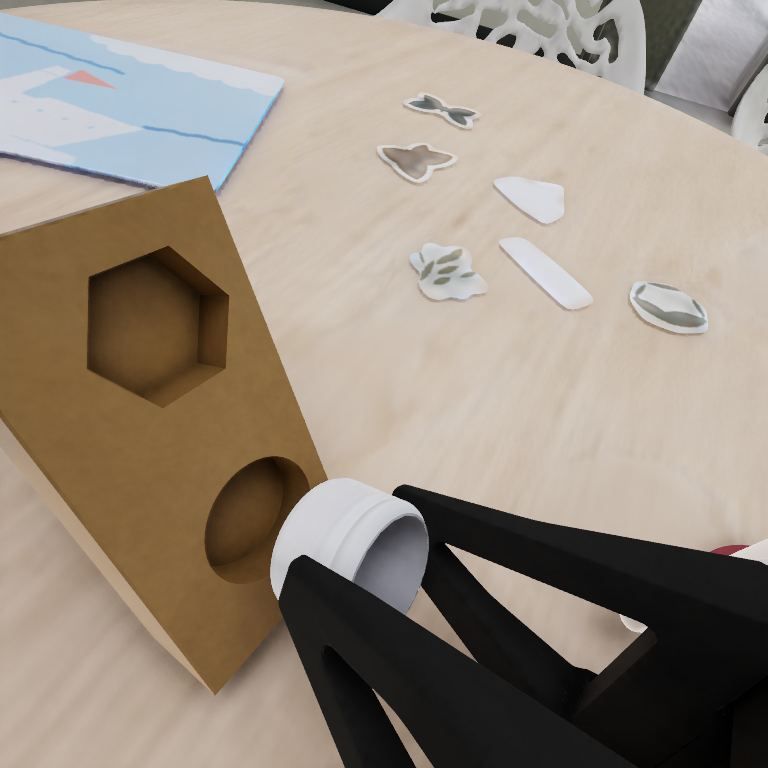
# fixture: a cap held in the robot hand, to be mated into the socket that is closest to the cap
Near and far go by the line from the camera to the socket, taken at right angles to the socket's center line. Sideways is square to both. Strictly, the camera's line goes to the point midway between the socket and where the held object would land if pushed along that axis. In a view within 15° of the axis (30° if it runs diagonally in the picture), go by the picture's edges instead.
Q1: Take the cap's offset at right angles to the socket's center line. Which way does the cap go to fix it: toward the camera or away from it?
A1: Away from the camera, 2 mm.

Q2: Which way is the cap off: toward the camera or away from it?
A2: Toward the camera, 2 mm.

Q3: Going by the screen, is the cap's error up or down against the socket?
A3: The error is up on the screen.

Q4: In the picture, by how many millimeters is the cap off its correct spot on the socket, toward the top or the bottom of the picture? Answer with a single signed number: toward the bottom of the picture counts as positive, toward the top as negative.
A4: -1 mm

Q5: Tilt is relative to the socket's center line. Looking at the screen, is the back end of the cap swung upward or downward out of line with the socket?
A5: downward

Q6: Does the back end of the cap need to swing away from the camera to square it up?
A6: No
